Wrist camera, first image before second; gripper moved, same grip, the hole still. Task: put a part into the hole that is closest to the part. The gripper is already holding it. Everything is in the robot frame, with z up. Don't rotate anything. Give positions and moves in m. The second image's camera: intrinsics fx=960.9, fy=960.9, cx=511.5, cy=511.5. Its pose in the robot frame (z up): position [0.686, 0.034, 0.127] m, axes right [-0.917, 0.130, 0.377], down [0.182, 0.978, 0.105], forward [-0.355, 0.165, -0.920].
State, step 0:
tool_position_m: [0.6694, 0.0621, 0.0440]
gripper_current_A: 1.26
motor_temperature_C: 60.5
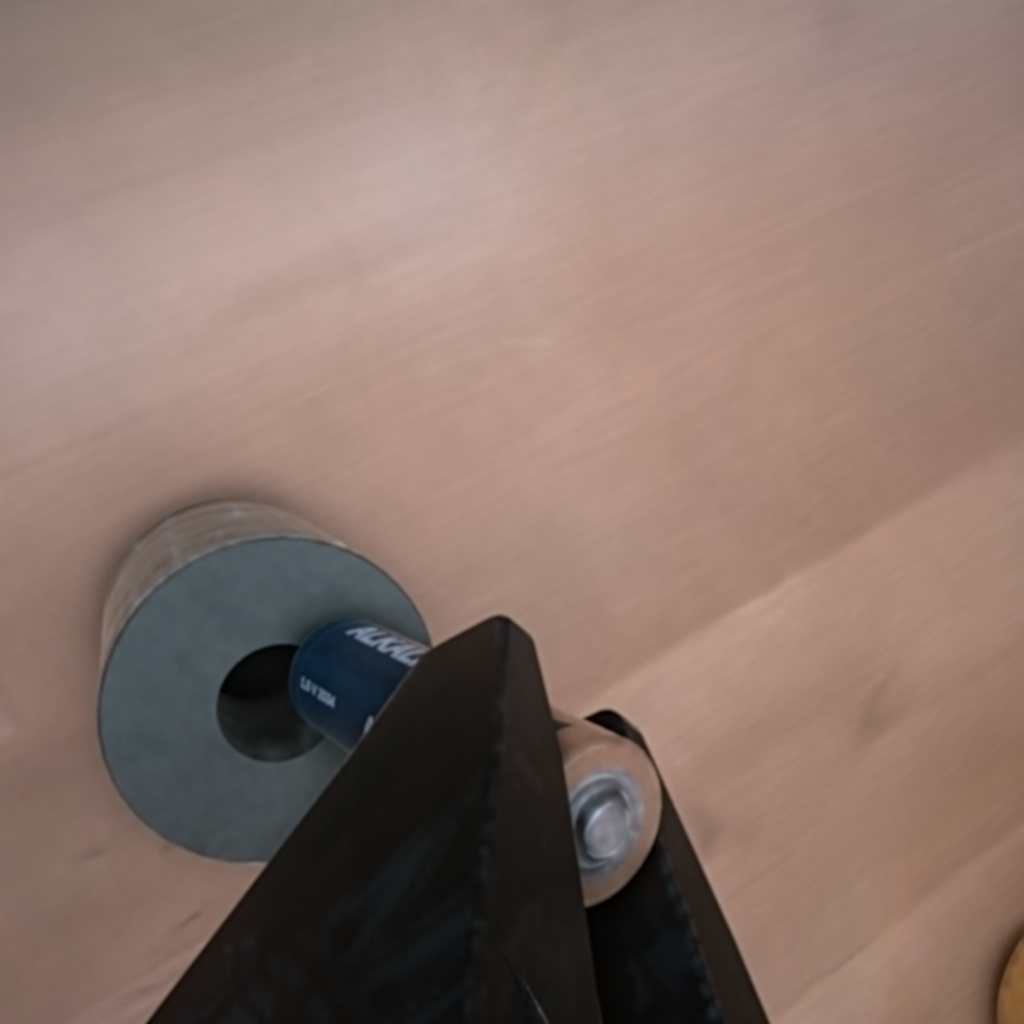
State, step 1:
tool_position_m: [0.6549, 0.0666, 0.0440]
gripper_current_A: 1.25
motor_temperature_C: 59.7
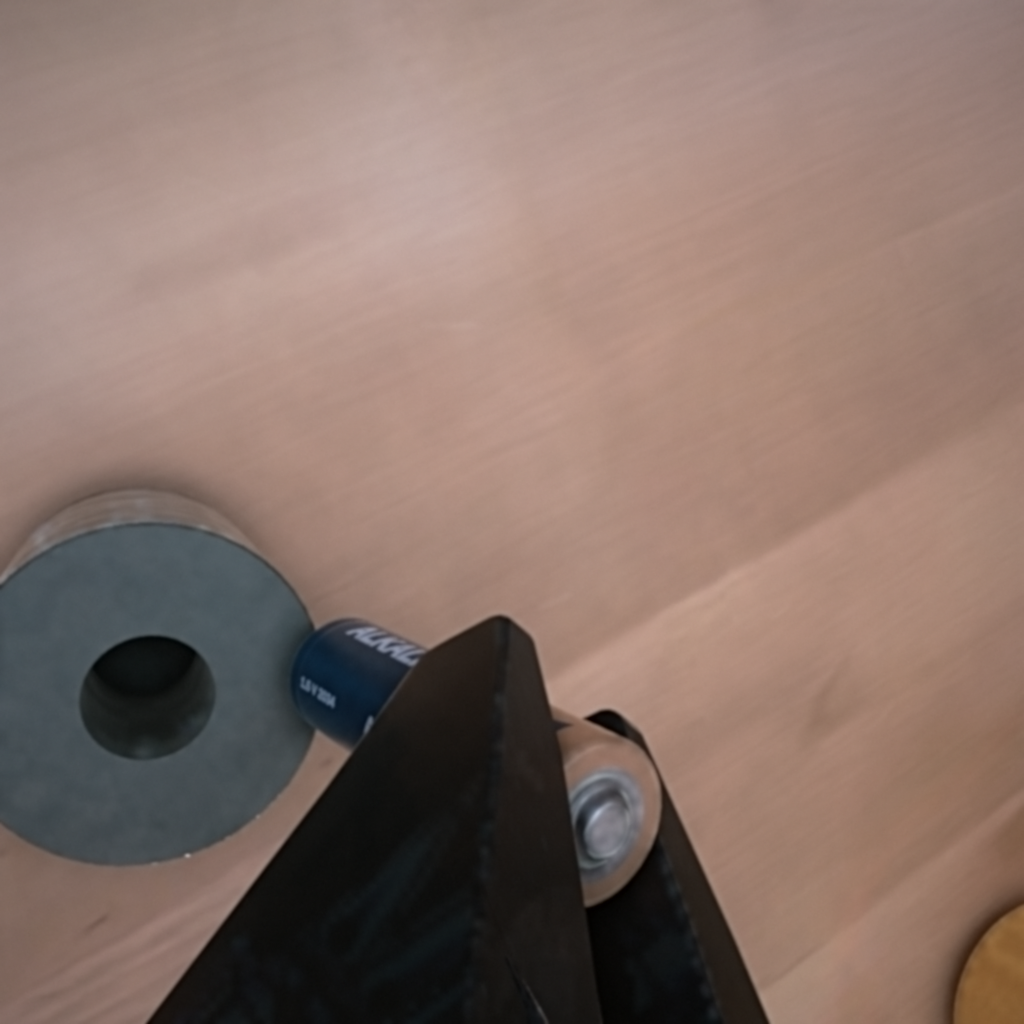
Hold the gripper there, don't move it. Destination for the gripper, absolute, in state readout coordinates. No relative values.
[0.6549, 0.0666, 0.0440]
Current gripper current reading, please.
1.25 A
